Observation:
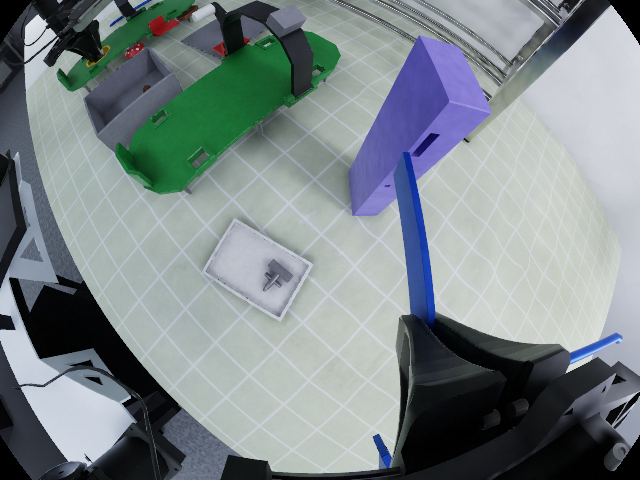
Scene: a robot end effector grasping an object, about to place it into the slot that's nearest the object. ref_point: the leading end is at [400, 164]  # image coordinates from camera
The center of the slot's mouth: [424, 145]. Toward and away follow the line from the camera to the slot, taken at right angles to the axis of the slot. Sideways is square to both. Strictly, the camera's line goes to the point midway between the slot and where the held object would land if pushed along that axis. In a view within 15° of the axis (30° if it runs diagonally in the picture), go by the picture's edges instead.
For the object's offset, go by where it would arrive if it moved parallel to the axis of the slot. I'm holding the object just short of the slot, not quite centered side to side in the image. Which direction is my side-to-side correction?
Rightward.

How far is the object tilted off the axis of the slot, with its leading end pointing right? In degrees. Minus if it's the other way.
-1

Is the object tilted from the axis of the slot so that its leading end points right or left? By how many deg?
left, 1°

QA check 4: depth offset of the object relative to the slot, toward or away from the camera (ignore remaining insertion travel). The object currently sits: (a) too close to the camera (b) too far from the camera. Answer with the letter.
b

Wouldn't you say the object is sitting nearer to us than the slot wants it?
No

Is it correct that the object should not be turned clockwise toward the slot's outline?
No

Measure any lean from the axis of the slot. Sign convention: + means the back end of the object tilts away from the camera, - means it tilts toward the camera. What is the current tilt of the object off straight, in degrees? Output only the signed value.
-7

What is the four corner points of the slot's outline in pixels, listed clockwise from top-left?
[430, 132], [440, 134], [418, 157], [410, 156]

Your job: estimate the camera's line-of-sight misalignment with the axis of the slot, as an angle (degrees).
61°

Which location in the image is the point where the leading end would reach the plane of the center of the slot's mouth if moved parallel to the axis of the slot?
[398, 154]

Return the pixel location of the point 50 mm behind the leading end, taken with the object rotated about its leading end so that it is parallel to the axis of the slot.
[414, 250]
